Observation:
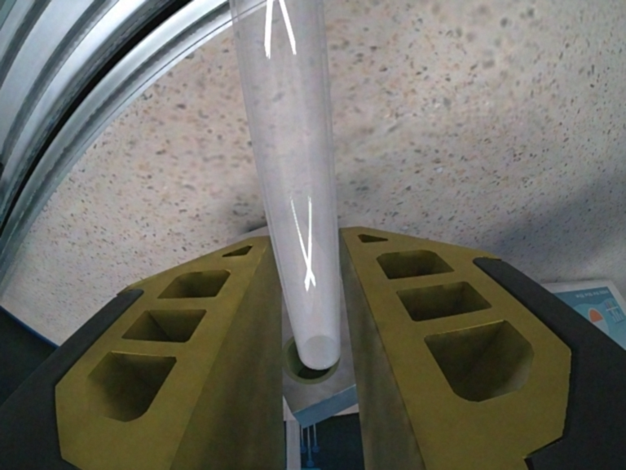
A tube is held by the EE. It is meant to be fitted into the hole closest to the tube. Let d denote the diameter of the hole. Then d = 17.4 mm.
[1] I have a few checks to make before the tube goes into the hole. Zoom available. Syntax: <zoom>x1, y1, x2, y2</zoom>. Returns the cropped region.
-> <zoom>250, 250, 410, 410</zoom>
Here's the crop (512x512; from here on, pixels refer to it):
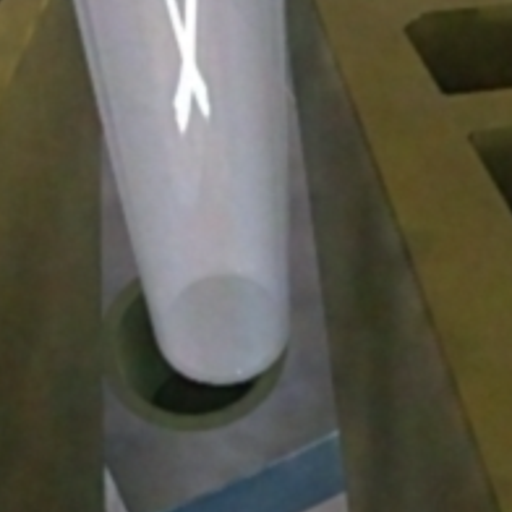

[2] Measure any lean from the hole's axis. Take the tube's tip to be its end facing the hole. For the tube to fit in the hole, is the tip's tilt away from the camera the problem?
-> No

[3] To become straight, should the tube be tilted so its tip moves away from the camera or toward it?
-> It should be tilted so its tip moves away from the camera.

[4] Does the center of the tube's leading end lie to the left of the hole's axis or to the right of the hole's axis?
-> Right

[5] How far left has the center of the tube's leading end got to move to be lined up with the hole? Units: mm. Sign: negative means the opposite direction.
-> +3.6

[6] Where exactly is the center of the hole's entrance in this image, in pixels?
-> (192, 342)

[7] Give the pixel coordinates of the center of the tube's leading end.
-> (222, 325)

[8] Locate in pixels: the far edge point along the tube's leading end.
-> (214, 270)

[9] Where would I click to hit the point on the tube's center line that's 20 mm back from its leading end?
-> (208, 218)

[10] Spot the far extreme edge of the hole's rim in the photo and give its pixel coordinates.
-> (183, 274)

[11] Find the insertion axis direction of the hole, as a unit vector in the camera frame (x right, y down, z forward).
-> [0.05, 0.71, 0.71]

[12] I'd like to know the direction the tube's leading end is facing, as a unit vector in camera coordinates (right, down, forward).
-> [0.08, 0.79, 0.61]

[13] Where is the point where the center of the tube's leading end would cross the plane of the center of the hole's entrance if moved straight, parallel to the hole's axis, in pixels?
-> (224, 341)
